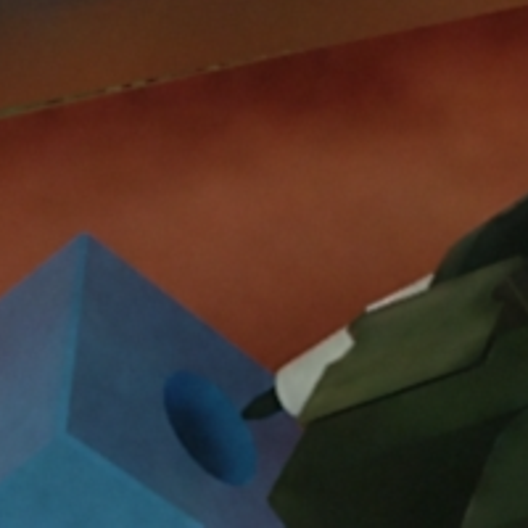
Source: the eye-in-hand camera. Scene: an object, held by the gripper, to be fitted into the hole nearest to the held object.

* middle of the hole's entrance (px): (211, 427)
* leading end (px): (243, 415)
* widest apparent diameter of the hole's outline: 133 px
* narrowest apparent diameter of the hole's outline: 65 px
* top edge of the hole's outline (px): (171, 373)
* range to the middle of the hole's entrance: 16.6 cm
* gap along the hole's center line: 2.2 mm
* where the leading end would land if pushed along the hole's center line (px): (224, 431)
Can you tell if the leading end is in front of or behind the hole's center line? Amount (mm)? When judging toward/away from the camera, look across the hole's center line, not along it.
1.6 mm behind
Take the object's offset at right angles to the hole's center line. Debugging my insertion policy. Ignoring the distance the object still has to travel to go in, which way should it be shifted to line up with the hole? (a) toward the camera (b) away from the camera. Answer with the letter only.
a
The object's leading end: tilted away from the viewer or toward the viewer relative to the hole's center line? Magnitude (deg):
5° away
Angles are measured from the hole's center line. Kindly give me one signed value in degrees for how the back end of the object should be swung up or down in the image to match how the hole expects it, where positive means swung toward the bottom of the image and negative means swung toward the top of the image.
-12°
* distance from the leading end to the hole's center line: 1.9 mm
